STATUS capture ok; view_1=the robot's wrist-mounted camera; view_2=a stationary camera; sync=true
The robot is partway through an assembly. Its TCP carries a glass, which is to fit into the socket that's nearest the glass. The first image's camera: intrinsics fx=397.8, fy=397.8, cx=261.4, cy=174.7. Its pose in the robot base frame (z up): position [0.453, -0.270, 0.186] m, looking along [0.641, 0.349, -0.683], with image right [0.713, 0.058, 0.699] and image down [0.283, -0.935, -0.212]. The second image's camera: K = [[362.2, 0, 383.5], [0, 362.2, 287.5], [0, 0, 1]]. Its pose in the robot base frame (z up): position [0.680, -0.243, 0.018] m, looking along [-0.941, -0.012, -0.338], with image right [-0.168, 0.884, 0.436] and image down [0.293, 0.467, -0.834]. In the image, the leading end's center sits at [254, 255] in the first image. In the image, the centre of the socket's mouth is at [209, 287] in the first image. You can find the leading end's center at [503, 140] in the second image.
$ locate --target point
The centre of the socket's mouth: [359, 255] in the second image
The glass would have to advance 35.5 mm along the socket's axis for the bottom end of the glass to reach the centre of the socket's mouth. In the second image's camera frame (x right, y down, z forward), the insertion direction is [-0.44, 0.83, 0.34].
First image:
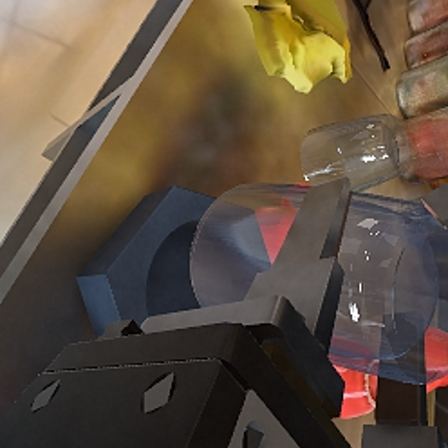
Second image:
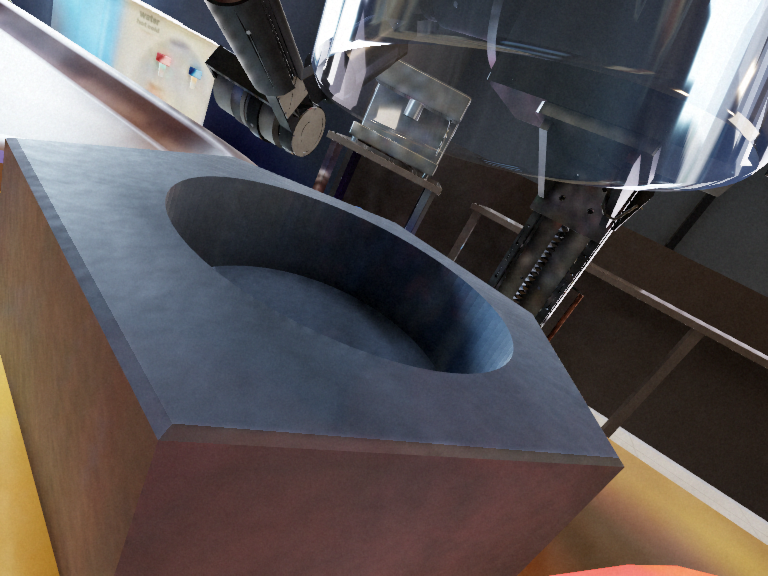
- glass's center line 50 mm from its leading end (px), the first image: [321, 269]
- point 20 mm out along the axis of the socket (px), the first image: [231, 287]
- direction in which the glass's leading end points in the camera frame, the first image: [-0.60, 0.04, 0.80]
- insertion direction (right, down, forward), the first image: [-0.70, 0.21, 0.68]
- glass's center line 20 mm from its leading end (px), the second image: [539, 29]
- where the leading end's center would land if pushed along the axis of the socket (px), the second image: [420, 288]
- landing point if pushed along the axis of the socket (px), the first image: [213, 260]

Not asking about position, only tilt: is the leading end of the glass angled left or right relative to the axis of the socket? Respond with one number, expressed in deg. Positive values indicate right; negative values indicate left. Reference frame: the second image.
+12

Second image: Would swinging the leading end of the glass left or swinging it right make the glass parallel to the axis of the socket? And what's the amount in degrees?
left, 12 degrees

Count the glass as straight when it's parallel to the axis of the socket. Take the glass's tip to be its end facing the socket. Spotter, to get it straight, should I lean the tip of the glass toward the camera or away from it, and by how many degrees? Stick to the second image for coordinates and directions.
Away from the camera, 6°

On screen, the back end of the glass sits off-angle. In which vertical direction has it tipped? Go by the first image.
Down

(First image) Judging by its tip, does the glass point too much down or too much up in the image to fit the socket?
up
